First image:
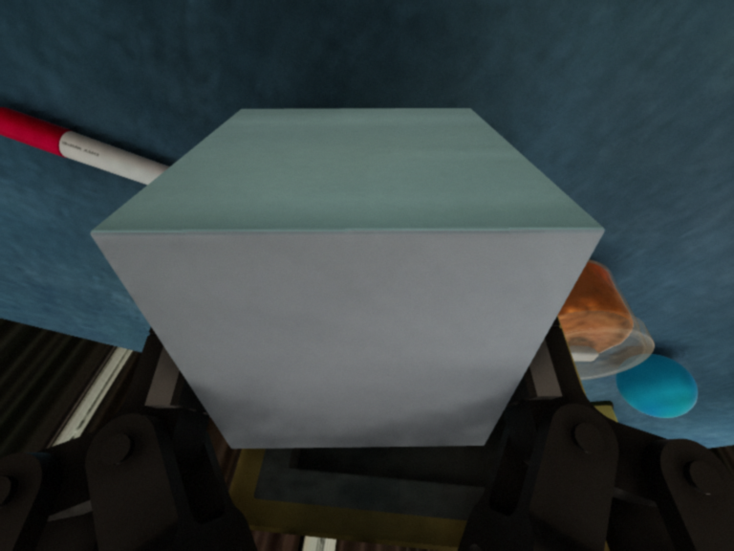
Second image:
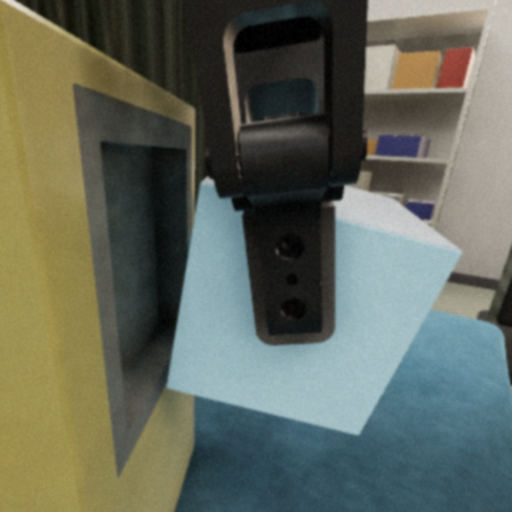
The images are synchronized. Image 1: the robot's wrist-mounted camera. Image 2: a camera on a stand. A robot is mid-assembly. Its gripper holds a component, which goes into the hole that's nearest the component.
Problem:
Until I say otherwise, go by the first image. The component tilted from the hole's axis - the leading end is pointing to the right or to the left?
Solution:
Right

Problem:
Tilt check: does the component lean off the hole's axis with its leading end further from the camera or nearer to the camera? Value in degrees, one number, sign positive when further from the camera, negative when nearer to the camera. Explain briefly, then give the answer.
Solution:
If it were straight, the component would be seen about 27° from end-on
It's seen about 38° from end-on
Its back end leans 38 - 27 = 11° further from the camera, so its leading end points nearer to the camera
Answer: -11

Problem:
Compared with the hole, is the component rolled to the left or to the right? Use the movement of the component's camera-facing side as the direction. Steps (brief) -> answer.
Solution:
Across its leading end, its midline runs from [261, 346] to [456, 344]
Matched to the hole, that would run from [264, 339] to [457, 352]
So it's rolled about 5° to the right
Answer: Right
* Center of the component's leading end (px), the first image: [359, 345]
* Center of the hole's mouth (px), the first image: [409, 364]
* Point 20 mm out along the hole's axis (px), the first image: [416, 338]
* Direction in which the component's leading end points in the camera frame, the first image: [0.00, 0.77, 0.64]
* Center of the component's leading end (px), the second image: [202, 261]
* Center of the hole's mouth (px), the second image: [161, 270]
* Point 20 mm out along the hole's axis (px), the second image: [220, 275]
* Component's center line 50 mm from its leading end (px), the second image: [329, 294]
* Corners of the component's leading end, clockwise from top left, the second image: [199, 181], [232, 154], [203, 300], [165, 388]
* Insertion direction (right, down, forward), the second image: [-0.99, -0.09, 0.06]
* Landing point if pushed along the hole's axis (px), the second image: [176, 259]
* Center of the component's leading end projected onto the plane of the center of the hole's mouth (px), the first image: [359, 357]

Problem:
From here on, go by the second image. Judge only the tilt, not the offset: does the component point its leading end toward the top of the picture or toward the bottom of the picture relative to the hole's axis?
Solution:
Up

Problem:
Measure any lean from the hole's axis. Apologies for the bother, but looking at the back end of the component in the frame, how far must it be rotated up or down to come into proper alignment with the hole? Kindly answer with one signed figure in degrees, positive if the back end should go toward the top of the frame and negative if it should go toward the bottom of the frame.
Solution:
+10°

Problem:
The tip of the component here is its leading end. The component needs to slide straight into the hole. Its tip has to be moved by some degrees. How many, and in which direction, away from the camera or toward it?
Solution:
4 degrees, away from the camera.

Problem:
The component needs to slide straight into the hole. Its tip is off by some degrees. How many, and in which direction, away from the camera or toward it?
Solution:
4 degrees, toward the camera.
